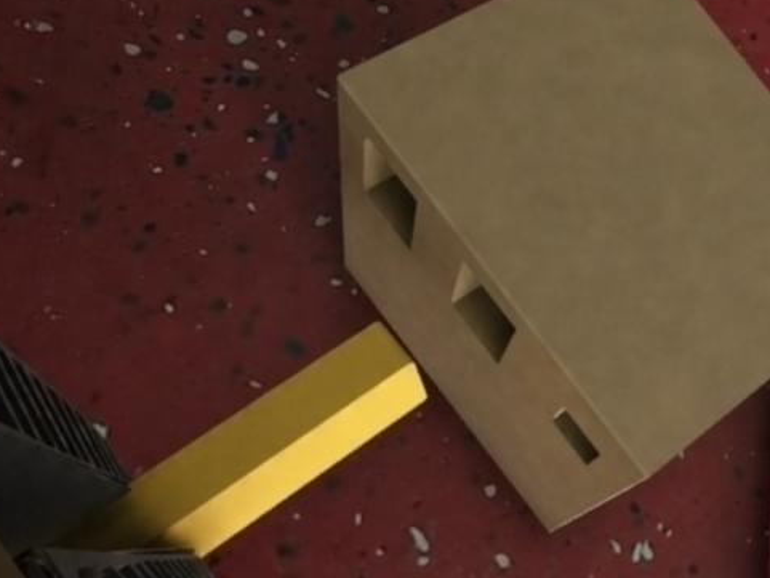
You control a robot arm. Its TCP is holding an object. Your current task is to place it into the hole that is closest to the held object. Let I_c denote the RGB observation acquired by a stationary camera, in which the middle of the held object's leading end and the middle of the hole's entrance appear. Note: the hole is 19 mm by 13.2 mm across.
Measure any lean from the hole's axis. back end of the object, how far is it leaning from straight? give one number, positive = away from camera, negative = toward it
+5°
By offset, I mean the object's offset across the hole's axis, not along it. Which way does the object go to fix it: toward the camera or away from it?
Away from the camera, 2 mm.
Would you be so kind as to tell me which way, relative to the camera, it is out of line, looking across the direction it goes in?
Toward the camera
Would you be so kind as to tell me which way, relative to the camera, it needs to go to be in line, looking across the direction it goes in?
Away from the camera
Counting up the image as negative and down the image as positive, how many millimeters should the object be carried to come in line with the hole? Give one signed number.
+1 mm
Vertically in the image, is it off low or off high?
High
